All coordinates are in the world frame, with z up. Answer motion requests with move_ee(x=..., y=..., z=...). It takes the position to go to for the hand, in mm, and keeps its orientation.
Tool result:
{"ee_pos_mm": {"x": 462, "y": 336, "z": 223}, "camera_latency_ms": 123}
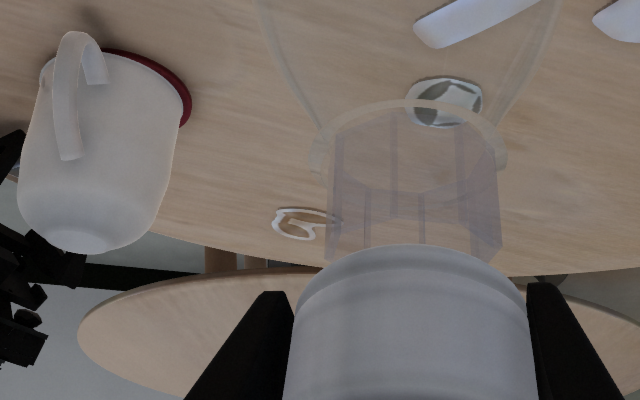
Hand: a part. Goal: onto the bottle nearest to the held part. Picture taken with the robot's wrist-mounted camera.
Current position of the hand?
{"x": 462, "y": 336, "z": 223}

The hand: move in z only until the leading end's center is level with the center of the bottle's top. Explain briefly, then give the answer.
Now at {"x": 462, "y": 336, "z": 223}
Move by {"x": 0, "y": 0, "z": -9}
x: 462 + 0 = 462
y: 336 + 0 = 336
z: 223 - 9 = 214
=> move_ee(x=462, y=336, z=214)
